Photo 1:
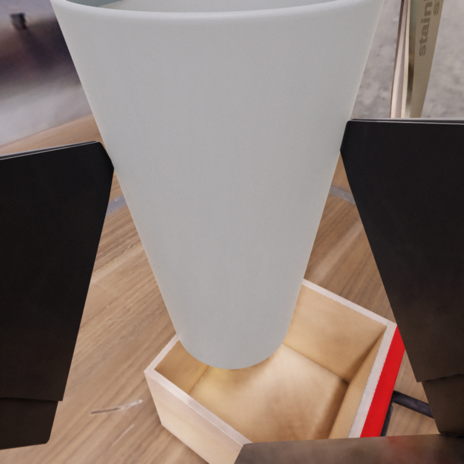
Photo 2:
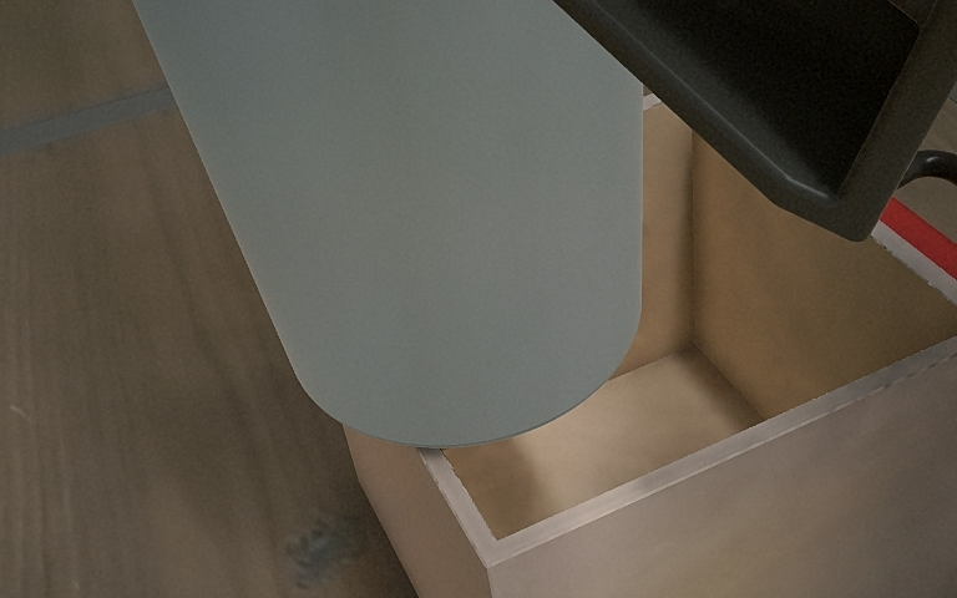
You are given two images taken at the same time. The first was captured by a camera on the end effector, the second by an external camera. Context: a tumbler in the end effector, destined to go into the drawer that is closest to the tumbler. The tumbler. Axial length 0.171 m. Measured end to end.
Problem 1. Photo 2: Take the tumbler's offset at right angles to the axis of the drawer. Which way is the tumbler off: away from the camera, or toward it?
toward
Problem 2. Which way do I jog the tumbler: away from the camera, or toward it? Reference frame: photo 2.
away
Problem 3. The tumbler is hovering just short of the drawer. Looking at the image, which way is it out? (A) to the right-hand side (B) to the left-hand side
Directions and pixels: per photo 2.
B
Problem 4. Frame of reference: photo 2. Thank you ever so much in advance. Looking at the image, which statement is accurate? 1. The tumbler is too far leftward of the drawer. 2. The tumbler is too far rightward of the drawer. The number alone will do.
1
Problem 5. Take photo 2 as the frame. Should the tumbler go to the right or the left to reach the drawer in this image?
The right
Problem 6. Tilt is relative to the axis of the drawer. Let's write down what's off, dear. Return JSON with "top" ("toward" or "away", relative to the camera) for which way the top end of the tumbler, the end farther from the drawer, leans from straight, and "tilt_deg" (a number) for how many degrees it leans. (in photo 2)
{"top": "toward", "tilt_deg": 3}
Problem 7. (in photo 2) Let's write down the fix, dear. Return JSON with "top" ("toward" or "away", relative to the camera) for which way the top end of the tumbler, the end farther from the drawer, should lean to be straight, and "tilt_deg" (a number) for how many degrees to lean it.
{"top": "away", "tilt_deg": 3}
